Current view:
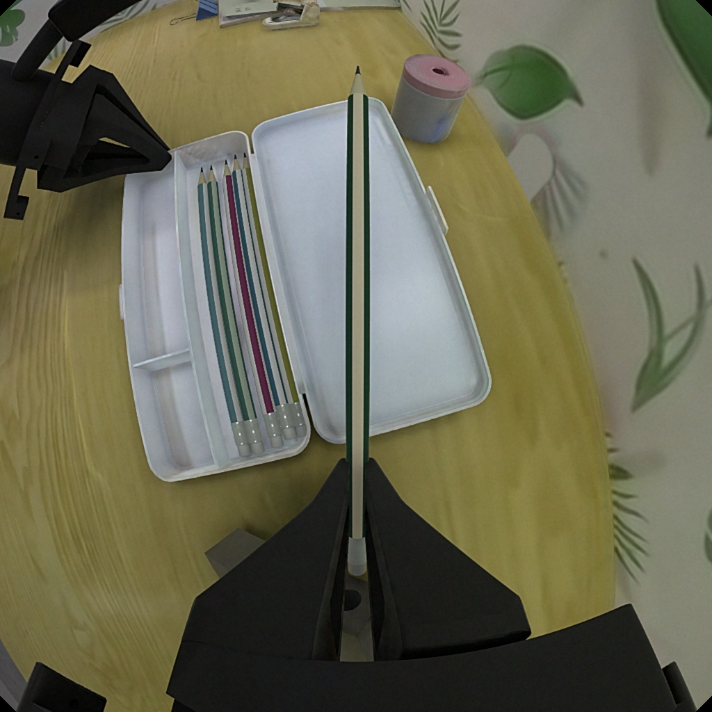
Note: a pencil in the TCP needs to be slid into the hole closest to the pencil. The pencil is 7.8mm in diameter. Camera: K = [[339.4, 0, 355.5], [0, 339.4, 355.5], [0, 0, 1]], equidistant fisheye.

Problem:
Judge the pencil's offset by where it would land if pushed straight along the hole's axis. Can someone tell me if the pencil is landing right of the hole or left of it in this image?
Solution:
It's landing right of it.

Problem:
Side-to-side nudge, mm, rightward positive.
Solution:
-7.0 mm

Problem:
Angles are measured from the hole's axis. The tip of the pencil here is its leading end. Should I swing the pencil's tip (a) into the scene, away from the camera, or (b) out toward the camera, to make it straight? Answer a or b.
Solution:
a

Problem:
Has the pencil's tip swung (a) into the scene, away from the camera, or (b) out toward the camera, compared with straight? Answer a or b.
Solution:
b

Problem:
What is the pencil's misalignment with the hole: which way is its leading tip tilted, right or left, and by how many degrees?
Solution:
Left, 13.5 degrees

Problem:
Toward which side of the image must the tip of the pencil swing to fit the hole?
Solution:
Right

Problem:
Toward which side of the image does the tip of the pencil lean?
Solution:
Left

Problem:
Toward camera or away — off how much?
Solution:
11.1 mm away from the camera.

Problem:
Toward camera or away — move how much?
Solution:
11.1 mm toward the camera.

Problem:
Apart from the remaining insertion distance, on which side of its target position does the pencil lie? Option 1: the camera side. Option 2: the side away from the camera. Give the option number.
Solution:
2
